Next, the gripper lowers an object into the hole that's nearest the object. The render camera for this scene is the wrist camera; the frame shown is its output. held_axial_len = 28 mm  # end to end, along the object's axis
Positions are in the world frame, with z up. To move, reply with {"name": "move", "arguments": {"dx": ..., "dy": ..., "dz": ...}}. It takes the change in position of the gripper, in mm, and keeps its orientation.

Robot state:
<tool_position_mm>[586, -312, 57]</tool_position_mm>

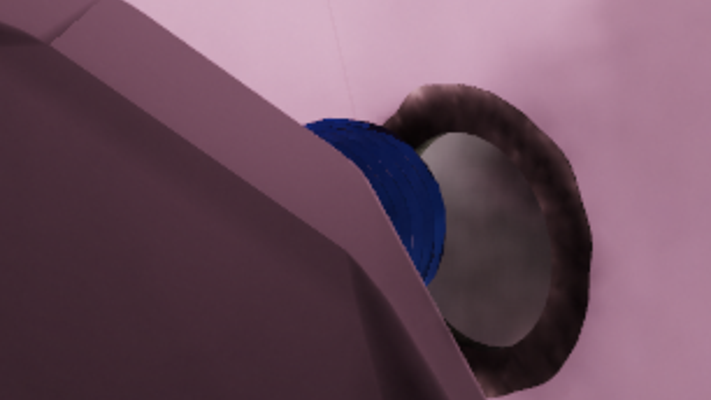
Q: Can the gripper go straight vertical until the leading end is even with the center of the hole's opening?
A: {"name": "move", "arguments": {"dx": 0, "dy": 0, "dz": -4}}
